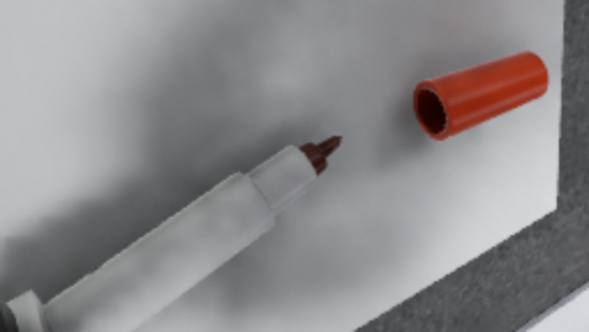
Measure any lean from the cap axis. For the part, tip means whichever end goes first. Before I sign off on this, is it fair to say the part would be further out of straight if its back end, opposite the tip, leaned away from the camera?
Yes
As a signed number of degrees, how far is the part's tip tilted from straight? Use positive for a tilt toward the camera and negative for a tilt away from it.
+5°
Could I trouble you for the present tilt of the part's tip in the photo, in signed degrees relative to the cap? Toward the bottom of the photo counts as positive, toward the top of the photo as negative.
-15°
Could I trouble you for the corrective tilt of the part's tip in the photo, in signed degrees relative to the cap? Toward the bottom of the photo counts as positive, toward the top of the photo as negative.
+15°
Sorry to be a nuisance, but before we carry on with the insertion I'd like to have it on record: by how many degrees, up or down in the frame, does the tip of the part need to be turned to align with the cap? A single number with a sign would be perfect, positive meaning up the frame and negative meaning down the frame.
-15°
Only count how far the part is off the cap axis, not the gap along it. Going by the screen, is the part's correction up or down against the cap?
The correction is down on the screen.
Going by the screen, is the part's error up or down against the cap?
The error is up on the screen.
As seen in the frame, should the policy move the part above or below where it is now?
Below
